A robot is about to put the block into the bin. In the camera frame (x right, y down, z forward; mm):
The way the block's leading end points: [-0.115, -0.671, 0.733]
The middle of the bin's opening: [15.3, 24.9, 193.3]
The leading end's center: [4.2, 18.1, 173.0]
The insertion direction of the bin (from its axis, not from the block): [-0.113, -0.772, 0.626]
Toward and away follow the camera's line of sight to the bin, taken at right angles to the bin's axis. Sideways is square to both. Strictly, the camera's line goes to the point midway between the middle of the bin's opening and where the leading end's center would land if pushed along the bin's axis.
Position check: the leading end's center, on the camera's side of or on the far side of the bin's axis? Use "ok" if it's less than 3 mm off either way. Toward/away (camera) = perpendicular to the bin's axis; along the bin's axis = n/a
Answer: Camera's side

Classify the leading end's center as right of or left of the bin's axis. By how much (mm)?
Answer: 9.1 mm left

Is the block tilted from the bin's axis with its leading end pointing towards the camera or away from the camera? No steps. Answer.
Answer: Away

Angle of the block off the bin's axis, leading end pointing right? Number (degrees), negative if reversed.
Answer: -1
